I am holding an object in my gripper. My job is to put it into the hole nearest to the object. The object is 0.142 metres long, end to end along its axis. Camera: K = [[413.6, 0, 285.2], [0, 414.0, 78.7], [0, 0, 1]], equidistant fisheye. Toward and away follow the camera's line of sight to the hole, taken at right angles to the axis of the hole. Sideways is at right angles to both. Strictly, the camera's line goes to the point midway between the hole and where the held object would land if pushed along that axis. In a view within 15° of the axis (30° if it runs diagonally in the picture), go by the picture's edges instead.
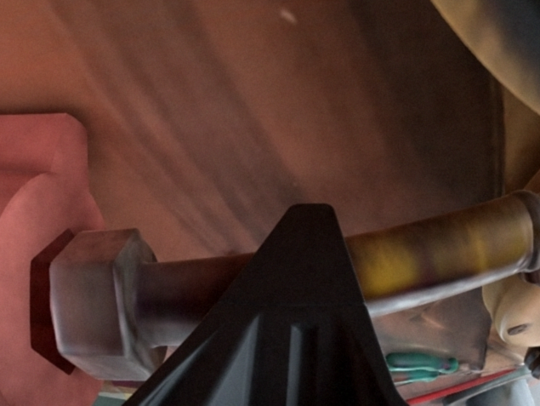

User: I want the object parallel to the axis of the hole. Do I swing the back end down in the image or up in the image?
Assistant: Down
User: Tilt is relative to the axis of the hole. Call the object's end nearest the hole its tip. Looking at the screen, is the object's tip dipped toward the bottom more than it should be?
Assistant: Yes
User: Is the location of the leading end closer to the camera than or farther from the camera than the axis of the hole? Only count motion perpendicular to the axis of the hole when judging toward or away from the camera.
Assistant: Closer
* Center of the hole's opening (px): (67, 302)
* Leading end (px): (83, 305)
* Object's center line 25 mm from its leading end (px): (167, 303)
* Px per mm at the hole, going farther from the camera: 1.7
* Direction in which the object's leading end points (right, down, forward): [-0.99, 0.15, -0.07]
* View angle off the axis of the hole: 61°
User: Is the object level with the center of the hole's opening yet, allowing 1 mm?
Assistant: No
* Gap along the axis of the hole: 6.4 mm
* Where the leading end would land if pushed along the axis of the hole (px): (63, 303)
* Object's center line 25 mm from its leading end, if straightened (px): (168, 313)
